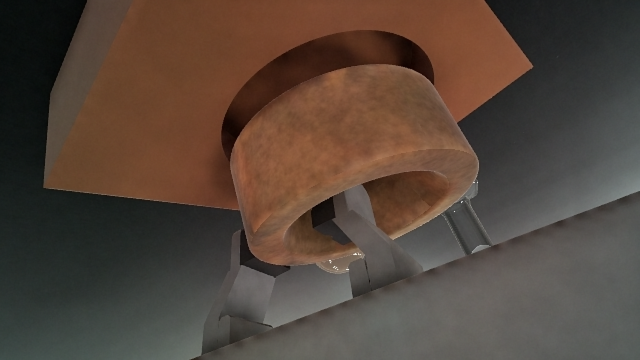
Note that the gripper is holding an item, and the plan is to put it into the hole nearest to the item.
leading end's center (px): [336, 144]
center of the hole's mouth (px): [331, 125]
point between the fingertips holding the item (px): [296, 207]
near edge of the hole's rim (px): [299, 45]
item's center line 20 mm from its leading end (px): [354, 190]
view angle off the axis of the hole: 54.1°
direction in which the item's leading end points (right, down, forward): [-0.30, -0.84, 0.45]
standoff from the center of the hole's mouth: 5.6 mm
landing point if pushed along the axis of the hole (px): [331, 133]
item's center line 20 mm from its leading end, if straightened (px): [355, 190]
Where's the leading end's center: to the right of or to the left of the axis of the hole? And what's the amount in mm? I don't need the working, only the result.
1.2 mm left
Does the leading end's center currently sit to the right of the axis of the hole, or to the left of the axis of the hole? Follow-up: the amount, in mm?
1.2 mm left
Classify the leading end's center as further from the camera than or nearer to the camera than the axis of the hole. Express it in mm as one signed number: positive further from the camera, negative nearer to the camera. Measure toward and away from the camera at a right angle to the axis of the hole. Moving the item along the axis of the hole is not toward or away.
4.3
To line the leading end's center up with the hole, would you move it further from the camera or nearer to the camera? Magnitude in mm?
4.3 mm nearer
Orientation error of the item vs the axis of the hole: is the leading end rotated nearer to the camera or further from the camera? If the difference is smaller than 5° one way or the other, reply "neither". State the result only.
neither
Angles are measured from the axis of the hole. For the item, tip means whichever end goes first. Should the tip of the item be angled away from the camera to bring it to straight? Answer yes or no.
yes
